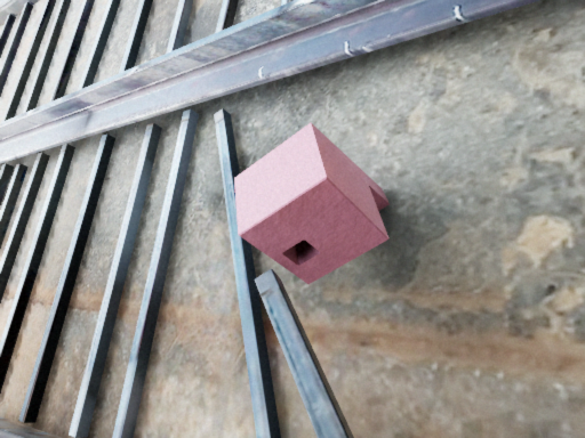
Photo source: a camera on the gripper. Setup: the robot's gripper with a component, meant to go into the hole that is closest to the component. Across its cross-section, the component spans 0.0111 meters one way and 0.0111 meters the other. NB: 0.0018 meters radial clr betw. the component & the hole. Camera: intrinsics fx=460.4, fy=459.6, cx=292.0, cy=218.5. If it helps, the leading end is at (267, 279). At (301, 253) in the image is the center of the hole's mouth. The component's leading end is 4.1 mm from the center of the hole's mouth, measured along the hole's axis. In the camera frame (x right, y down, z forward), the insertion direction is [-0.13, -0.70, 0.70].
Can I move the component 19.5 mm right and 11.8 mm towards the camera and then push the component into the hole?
Not yet. Swing the component's rear end 12 degrees left and 7 degrees away from the camera, pivoting on its leading end. Turn it 13 degrees counterclockwise, as seen from its rear end. Then make that move, and push it straight in.
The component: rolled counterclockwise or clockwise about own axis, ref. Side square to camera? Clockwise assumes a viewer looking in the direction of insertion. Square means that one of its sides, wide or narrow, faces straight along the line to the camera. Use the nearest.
Counterclockwise
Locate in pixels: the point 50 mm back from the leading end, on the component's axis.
(299, 354)
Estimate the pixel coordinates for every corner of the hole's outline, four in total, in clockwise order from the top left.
(281, 253), (304, 239), (320, 252), (298, 265)
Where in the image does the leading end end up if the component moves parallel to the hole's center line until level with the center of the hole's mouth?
(266, 272)
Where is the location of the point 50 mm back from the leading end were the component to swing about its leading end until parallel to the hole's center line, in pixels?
(278, 367)
